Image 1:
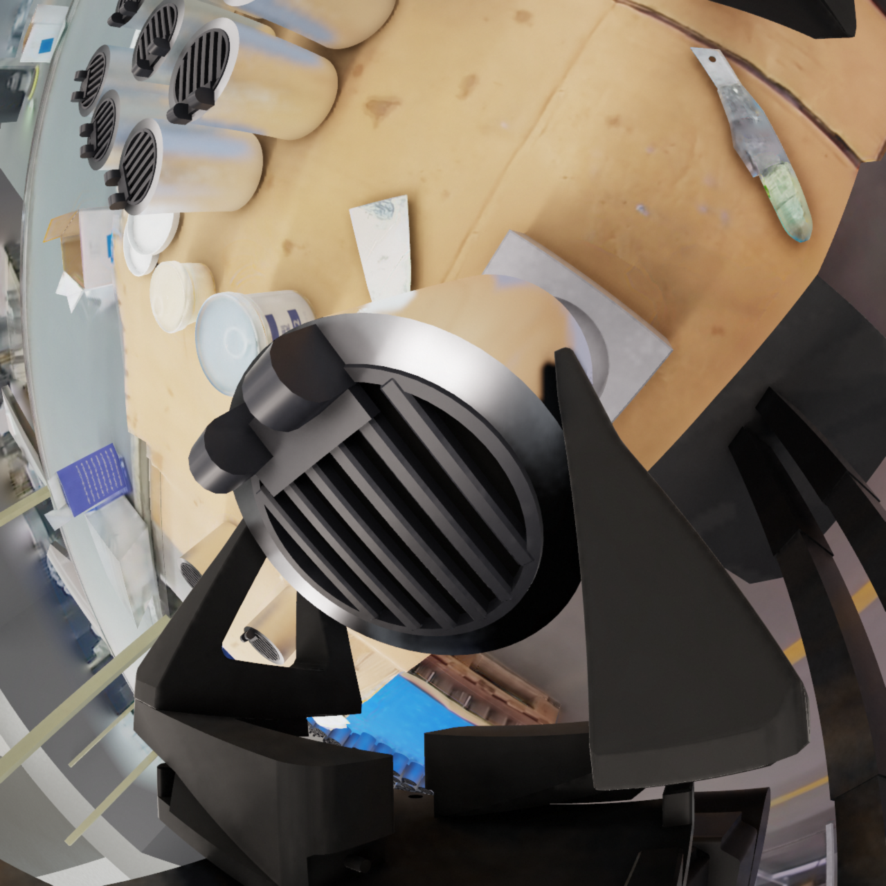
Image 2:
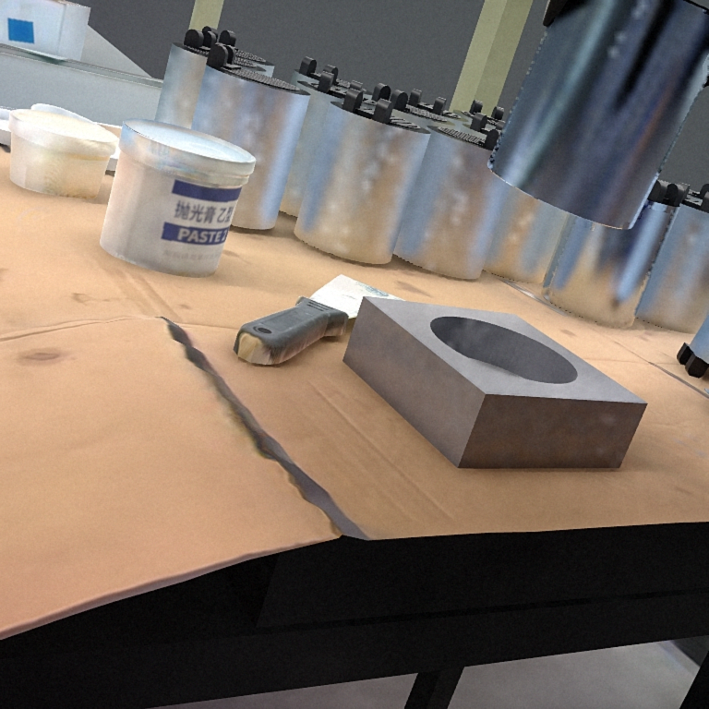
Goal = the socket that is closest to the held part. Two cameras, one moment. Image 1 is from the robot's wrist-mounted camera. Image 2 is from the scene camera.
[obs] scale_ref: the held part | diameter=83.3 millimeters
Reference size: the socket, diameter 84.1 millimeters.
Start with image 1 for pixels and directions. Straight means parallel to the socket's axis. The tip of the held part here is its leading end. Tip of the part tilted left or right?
Left

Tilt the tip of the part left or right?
Right

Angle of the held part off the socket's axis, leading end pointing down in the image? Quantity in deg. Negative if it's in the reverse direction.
-1

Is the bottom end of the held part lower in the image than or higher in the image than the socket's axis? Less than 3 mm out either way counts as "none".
Higher

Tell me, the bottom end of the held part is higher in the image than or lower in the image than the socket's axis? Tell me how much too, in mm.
Higher, 14.4 mm
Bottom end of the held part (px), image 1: (492, 374)
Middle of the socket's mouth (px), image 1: (539, 363)
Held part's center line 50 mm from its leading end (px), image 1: (459, 417)
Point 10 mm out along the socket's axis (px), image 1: (536, 367)
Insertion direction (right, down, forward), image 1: [0.39, -0.39, 0.84]
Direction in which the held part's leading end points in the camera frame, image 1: [0.31, -0.42, 0.85]
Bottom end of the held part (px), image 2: (559, 194)
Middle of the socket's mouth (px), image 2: (503, 348)
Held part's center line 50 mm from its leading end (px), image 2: (601, 105)
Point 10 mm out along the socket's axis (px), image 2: (510, 331)
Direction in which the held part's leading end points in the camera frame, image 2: [-0.35, 0.86, 0.37]
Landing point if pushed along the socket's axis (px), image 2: (504, 340)
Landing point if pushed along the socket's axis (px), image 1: (533, 339)

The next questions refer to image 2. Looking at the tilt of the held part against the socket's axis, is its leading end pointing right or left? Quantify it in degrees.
Left, 4 degrees

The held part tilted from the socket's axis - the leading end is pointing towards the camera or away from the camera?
Away

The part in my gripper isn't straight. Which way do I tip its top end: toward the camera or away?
Away from the camera.
